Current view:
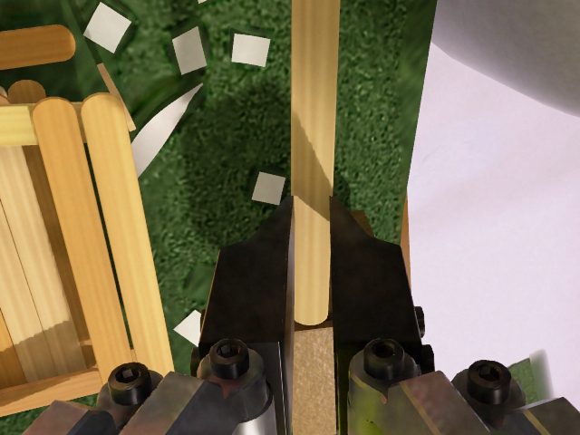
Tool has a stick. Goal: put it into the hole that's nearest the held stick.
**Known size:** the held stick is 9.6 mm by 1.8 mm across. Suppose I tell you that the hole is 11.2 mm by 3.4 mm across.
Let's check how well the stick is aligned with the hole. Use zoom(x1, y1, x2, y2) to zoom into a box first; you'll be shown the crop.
zoom(230, 210, 440, 420)
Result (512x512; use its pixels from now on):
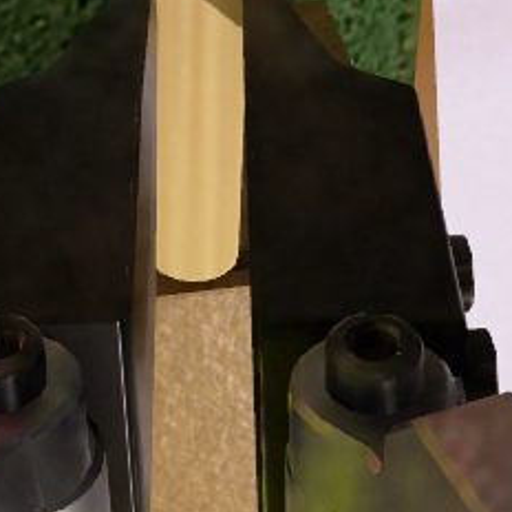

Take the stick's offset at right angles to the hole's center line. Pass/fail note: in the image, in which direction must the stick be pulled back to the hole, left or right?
Right

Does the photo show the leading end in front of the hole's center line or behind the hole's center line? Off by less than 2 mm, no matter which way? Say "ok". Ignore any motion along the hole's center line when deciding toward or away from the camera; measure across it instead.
in front
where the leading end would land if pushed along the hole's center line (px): (193, 291)

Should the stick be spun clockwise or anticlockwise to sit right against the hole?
anticlockwise

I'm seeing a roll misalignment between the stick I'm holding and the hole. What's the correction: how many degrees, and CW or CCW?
9° CCW
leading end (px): (192, 277)
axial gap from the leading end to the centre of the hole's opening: 1.9 mm
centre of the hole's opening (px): (216, 263)
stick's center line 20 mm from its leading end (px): (195, 119)

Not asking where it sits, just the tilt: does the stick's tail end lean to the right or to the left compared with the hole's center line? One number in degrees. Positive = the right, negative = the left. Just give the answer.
4
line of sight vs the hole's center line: 53 deg
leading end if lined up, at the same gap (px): (215, 249)
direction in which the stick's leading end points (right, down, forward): [0.00, 0.87, 0.49]
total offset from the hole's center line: 5.5 mm
